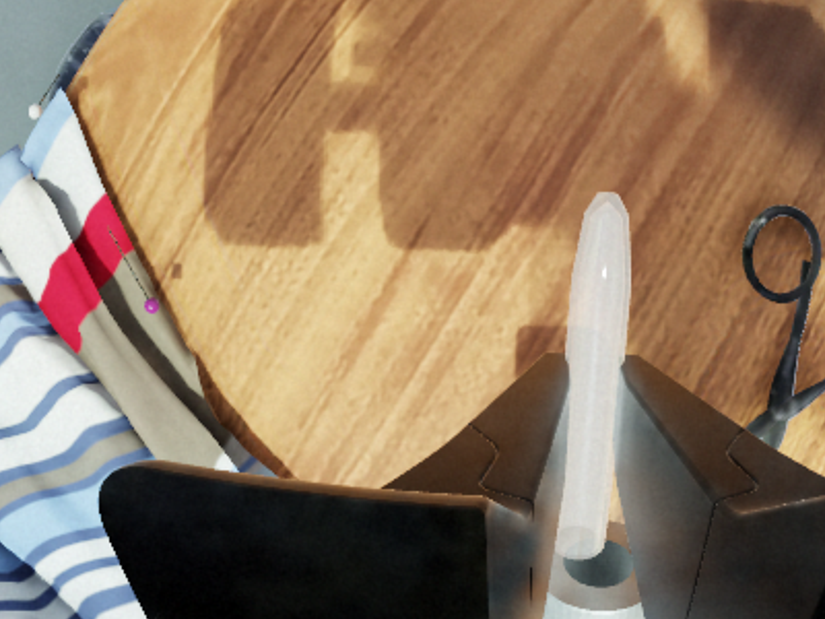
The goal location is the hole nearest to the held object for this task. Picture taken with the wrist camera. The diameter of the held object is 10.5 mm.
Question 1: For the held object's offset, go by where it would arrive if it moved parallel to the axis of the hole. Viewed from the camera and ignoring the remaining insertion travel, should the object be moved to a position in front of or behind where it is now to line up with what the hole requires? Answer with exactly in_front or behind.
in_front
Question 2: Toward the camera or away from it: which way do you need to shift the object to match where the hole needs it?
Toward
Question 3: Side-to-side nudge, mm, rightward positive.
5 mm
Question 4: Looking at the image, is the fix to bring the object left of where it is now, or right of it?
The fix is to bring it right.
